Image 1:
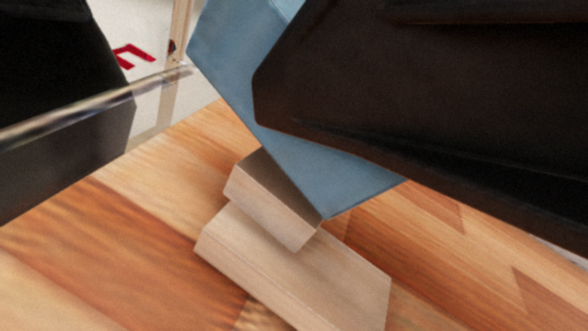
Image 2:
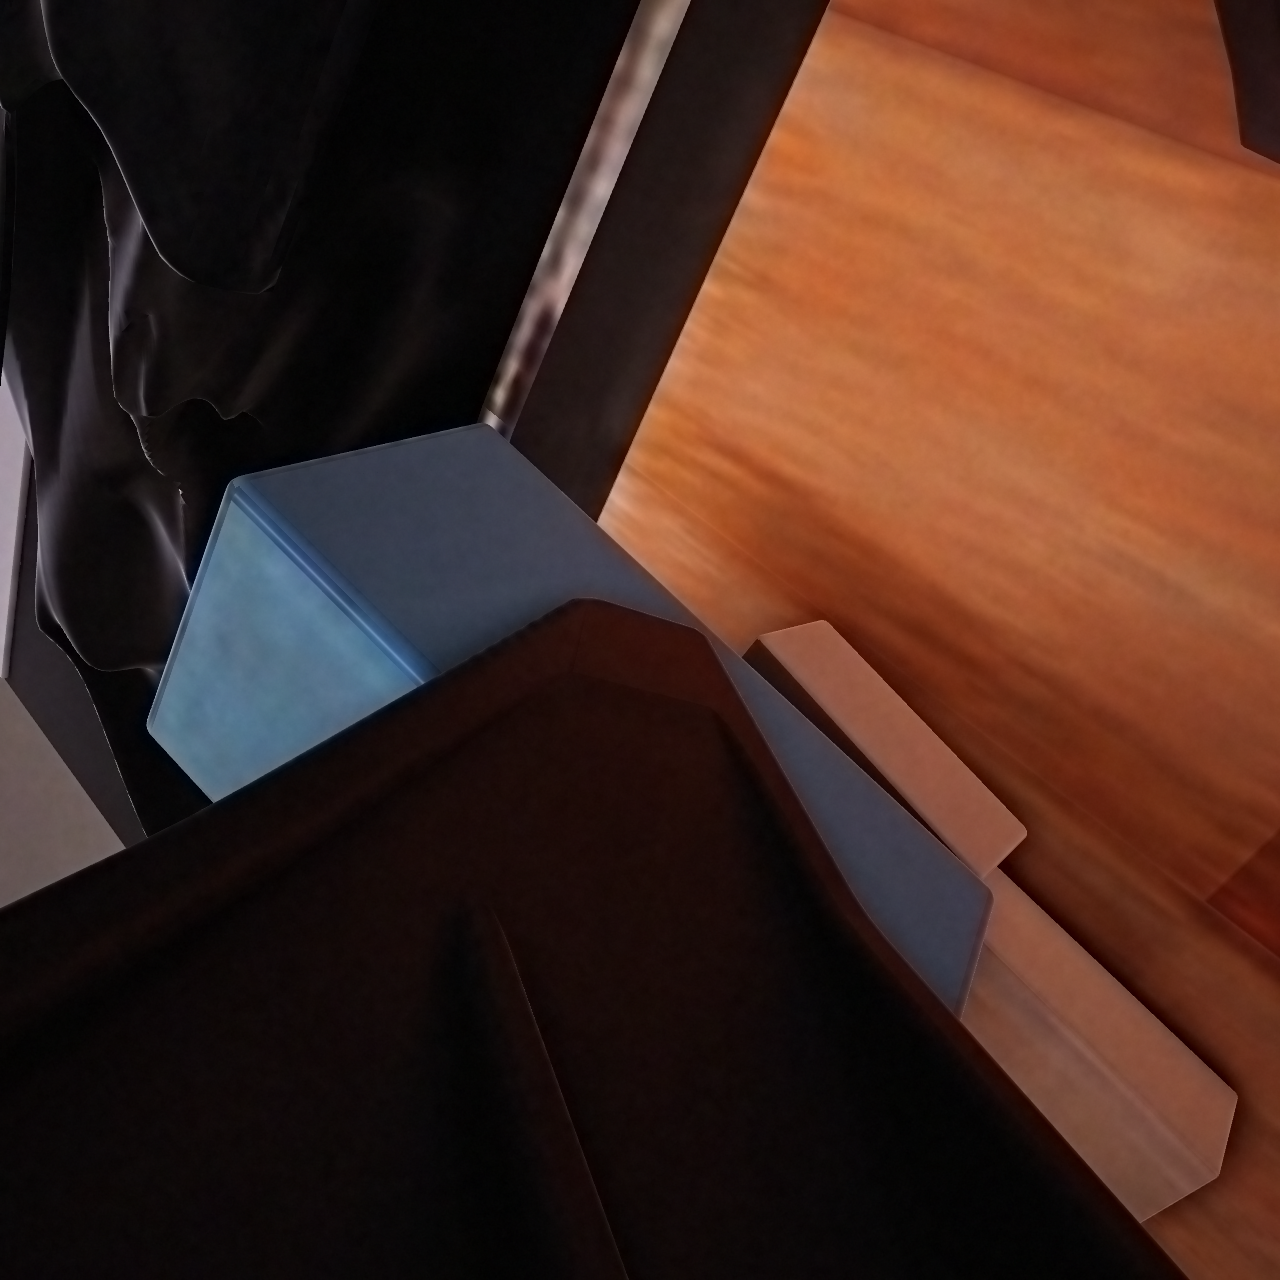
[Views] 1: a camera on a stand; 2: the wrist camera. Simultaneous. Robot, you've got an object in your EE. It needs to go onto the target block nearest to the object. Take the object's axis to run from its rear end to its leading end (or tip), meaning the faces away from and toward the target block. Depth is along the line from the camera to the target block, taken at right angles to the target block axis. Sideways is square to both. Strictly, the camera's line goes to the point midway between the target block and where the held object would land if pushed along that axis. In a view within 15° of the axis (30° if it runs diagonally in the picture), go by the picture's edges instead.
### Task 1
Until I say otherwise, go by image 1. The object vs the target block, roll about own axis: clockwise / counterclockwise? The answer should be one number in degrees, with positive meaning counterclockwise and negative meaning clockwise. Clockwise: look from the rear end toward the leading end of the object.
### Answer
-2
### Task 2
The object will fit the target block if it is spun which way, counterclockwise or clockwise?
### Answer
counterclockwise
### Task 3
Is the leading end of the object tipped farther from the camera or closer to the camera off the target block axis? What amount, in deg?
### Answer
farther, 5 deg
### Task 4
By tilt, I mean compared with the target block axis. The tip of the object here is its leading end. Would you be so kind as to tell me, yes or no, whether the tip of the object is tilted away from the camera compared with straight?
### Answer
Yes
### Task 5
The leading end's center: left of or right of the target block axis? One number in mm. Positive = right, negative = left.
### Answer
-13
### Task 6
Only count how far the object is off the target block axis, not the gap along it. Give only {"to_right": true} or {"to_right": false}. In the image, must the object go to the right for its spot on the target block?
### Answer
{"to_right": true}
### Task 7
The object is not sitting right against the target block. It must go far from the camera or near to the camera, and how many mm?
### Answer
Near to the camera, by 6 mm.
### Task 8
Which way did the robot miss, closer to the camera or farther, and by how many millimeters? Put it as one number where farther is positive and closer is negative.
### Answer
+6 mm
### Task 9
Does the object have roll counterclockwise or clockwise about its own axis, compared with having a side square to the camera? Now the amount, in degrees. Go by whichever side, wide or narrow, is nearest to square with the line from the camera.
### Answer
clockwise, 10 deg
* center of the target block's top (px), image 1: (298, 172)
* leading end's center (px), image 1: (281, 122)
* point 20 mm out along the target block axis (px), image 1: (330, 124)
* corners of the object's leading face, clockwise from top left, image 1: (182, 52), (247, 43), (357, 176), (324, 223)
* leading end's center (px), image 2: (647, 737)
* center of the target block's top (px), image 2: (769, 842)
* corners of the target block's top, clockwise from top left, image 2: (755, 630), (987, 882), (782, 1044), (607, 813)
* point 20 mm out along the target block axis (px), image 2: (643, 916)
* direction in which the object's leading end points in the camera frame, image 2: [0.48, -0.32, 0.82]
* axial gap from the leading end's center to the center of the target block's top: 9 mm
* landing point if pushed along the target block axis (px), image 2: (700, 719)
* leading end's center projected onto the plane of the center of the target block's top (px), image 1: (271, 142)
